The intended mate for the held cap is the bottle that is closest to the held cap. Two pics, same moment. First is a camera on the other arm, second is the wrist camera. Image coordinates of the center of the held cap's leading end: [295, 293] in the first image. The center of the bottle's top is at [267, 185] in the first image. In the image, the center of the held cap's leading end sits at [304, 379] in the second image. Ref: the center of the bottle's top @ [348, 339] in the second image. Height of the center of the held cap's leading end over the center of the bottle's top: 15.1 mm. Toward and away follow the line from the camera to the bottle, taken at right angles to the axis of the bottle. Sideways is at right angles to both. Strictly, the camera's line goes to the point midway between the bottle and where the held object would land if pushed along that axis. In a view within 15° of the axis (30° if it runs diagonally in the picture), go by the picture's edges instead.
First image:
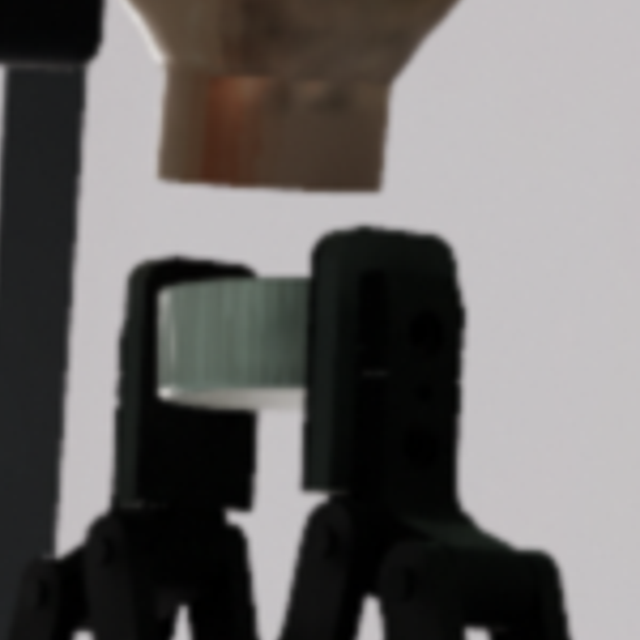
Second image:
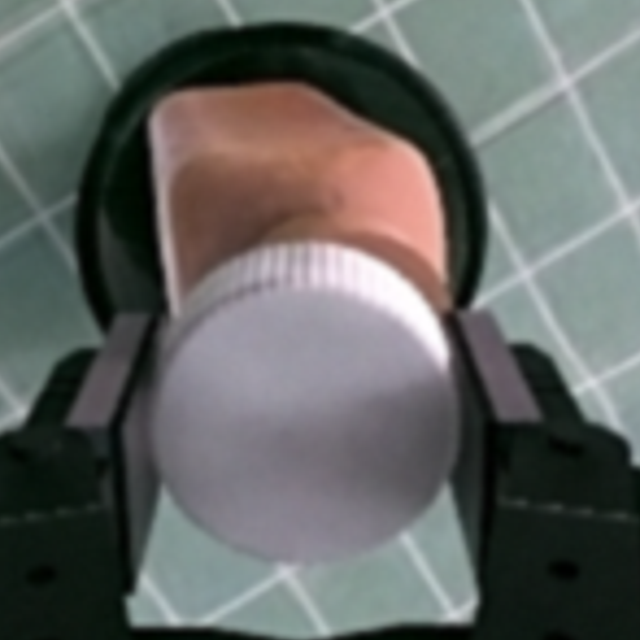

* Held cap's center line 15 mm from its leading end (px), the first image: [291, 395]
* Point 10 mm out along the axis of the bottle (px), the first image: [261, 254]
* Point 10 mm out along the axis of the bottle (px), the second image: [362, 361]
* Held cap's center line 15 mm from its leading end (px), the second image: [304, 428]
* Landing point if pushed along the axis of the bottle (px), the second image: [288, 345]
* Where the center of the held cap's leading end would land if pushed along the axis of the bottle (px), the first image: [304, 189]
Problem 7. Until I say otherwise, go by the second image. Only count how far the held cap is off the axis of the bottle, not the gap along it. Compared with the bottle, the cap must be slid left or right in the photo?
Right
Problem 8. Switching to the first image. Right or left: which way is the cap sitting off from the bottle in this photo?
right
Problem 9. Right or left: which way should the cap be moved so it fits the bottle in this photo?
left
